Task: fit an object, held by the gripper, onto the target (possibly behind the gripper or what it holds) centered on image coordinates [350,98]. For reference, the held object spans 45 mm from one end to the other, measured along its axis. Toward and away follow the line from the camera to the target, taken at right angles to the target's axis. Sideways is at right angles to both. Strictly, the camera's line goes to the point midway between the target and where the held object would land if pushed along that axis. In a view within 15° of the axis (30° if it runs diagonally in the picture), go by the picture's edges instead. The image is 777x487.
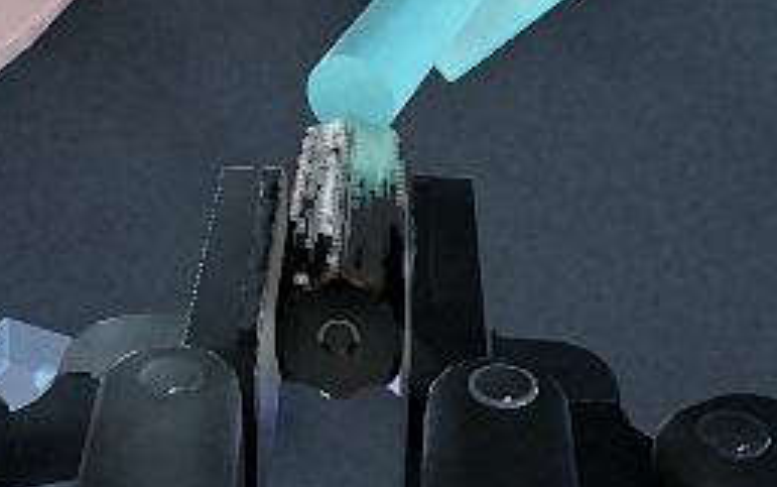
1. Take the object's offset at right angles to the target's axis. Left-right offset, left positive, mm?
-6 mm

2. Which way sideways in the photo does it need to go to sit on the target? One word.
left

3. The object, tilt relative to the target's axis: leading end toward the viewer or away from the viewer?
Away

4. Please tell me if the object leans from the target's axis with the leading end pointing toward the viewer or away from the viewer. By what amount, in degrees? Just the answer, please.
18° away

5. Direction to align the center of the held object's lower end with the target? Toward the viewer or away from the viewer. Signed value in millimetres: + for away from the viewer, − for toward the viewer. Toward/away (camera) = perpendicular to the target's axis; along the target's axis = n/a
-3

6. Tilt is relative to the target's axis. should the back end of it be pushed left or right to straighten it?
left

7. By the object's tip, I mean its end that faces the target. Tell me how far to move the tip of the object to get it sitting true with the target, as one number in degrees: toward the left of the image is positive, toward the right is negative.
-11°

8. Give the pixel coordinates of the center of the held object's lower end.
(350, 172)

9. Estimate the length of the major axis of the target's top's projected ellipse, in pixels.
93

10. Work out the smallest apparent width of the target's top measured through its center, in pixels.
77

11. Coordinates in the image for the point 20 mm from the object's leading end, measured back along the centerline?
(345, 237)

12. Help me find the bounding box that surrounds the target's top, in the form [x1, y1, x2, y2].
[307, 55, 395, 139]

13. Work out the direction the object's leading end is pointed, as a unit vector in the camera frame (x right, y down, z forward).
[0.02, -0.36, 0.93]

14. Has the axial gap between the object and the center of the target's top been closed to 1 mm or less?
No

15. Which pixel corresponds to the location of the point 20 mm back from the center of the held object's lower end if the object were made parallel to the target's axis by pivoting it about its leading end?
(288, 255)

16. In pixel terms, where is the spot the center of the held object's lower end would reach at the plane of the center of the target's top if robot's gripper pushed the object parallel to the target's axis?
(372, 141)
